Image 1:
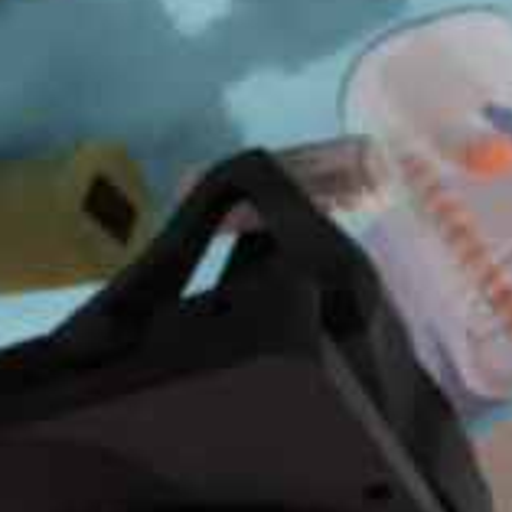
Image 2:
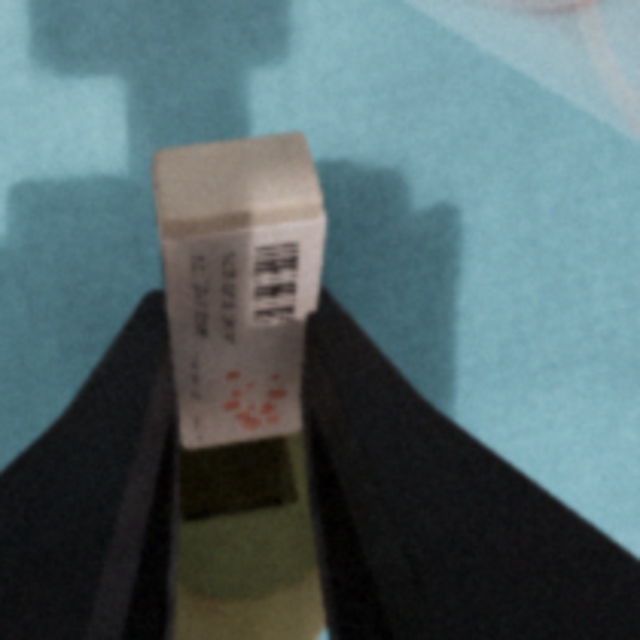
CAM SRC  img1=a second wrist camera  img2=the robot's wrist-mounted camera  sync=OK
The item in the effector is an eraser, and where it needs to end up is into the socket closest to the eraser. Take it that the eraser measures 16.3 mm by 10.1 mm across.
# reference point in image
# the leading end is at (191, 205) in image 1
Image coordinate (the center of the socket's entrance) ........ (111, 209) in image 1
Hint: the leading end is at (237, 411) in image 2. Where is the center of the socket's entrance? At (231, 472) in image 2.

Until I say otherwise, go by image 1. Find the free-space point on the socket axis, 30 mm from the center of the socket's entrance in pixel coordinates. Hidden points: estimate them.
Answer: (201, 190)
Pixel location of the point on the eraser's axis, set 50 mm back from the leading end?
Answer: (377, 171)
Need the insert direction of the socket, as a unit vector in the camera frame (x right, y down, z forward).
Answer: [-0.79, 0.19, 0.58]
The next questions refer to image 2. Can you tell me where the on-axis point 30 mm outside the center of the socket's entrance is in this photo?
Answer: (224, 382)
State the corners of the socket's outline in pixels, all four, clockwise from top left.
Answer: (166, 443), (282, 423), (299, 502), (176, 523)
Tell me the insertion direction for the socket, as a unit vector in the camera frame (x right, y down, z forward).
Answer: [0.04, 0.66, 0.75]
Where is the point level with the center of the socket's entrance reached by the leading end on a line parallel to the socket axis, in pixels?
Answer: (242, 488)
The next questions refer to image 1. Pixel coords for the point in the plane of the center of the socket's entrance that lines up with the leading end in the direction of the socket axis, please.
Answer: (110, 220)
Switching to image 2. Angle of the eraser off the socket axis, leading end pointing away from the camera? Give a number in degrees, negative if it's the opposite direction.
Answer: 0
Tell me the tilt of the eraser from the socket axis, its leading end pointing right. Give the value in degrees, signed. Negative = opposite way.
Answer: -1
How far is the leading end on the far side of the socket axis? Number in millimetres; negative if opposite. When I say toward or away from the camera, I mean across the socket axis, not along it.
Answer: -2.8
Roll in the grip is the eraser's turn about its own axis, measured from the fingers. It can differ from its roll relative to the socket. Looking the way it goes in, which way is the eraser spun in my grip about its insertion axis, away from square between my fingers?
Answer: Counterclockwise
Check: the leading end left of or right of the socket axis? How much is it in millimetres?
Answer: Right, 1.5 mm
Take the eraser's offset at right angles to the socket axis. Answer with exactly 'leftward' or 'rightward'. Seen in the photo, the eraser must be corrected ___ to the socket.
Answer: leftward
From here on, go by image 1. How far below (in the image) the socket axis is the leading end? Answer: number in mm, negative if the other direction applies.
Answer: +2.9
